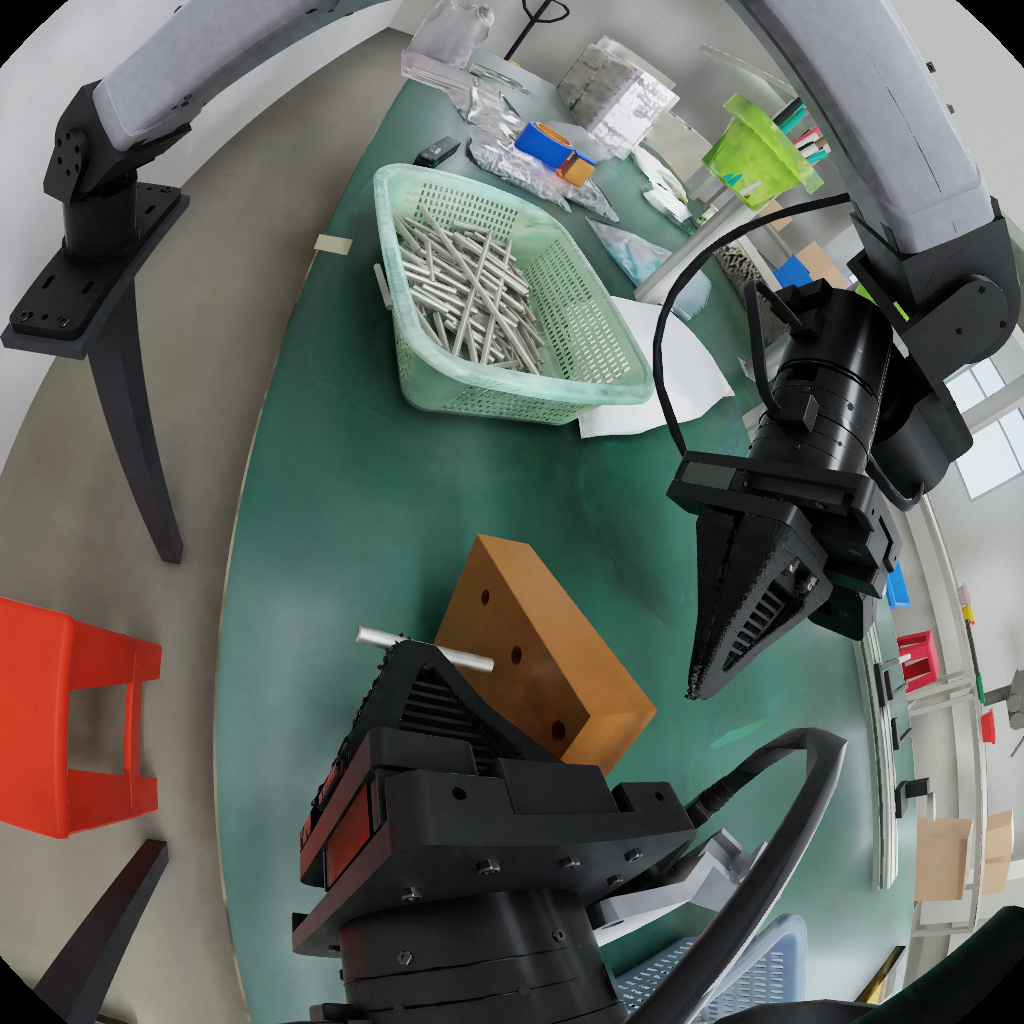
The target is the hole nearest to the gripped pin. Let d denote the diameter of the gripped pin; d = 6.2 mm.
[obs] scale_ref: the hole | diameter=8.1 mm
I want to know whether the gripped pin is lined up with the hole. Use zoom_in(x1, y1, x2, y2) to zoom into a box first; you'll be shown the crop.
zoom_in(420, 600, 530, 710)
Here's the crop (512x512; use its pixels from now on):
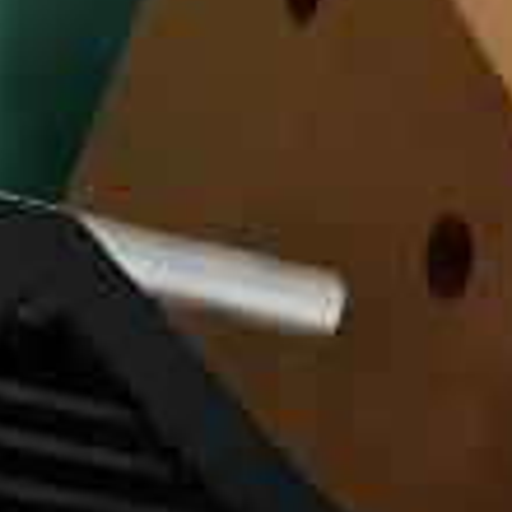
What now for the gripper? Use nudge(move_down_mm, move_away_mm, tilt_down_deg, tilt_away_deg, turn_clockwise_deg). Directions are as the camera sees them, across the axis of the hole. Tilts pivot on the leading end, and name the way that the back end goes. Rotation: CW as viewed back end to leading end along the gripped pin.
nudge(-5.0, -4.2, 8, 1, 0)
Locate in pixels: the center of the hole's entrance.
(448, 257)
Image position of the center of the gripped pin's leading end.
(330, 307)
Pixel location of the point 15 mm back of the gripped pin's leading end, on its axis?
(173, 272)
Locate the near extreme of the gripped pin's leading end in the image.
(348, 308)
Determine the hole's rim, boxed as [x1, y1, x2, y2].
[424, 211, 472, 302]
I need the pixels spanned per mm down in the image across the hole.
11.5
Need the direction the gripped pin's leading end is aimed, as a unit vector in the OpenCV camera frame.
[0.84, 0.33, 0.43]
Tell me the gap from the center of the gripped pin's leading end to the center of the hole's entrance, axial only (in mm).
8.9 mm
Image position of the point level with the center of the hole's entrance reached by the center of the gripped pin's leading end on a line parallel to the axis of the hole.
(420, 312)
